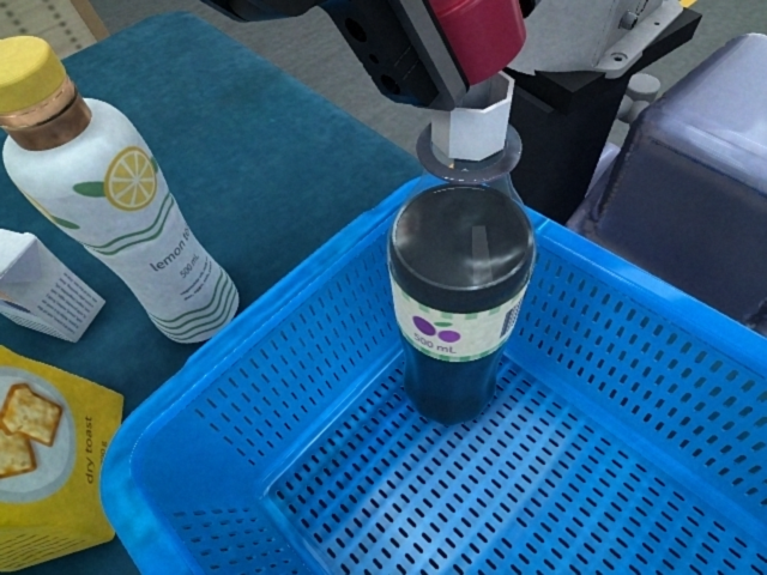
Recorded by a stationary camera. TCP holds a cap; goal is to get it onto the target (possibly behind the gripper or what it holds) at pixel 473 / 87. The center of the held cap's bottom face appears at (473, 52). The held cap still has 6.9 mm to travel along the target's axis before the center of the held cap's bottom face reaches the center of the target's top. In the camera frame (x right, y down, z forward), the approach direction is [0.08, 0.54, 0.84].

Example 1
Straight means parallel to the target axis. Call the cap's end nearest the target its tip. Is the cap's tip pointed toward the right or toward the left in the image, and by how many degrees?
Toward the right, 22.4°
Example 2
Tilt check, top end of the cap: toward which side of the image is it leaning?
Left
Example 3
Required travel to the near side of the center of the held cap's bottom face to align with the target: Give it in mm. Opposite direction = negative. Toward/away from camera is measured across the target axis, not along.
6.0
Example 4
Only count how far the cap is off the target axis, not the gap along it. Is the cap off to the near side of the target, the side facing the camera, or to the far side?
far
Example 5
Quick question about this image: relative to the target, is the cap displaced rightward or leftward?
It's displaced leftward.
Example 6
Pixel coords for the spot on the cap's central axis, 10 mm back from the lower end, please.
(462, 20)
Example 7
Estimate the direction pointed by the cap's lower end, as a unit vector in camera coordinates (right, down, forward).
[0.46, 0.50, 0.73]
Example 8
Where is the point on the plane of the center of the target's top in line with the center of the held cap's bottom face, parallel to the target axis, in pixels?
(472, 74)
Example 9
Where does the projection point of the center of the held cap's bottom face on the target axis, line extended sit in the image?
(475, 64)
